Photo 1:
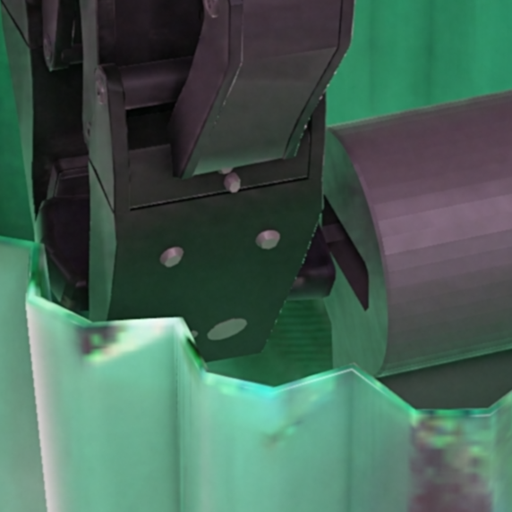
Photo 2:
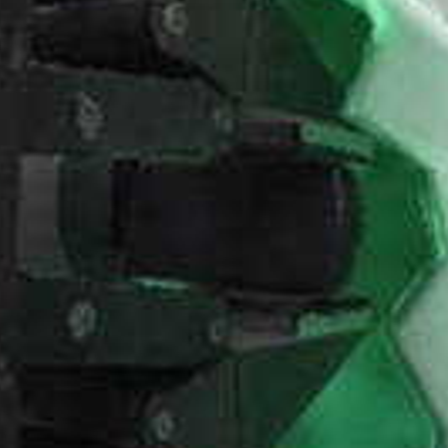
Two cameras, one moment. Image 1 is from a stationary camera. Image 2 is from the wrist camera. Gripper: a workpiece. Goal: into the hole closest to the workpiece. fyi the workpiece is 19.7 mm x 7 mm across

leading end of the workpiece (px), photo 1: (319,241)
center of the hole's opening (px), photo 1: (344,252)
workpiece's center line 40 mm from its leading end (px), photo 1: (73,253)
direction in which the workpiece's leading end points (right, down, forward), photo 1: [0.93, -0.04, 0.36]
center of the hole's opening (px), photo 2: (127,192)
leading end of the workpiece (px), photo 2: (140,220)
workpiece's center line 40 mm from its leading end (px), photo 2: (327,231)
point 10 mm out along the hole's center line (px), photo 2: (176,194)
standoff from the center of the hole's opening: 3 mm
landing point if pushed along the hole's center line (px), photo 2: (128,220)
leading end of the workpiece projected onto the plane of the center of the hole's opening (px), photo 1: (335,238)
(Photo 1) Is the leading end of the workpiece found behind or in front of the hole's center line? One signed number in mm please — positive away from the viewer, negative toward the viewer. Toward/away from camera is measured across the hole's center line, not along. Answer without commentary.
4
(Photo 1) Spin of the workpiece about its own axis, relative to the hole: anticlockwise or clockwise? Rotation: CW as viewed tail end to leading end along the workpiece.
clockwise
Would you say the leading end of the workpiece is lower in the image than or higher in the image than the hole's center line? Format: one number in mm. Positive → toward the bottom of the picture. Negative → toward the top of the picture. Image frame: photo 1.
-2
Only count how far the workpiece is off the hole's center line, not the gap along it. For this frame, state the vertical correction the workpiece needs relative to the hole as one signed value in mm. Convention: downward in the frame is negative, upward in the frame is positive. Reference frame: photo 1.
-2 mm
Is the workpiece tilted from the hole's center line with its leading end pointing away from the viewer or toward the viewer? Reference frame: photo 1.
away
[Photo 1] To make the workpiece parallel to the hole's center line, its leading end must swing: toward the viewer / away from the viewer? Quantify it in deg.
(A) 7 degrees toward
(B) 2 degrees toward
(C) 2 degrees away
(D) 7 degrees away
A
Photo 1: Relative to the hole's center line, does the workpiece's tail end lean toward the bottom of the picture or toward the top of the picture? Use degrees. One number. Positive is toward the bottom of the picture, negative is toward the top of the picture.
-8
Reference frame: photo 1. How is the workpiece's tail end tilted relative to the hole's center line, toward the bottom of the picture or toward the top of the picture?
up
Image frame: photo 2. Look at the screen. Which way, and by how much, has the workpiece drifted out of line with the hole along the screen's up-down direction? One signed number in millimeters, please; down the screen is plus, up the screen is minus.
+5 mm
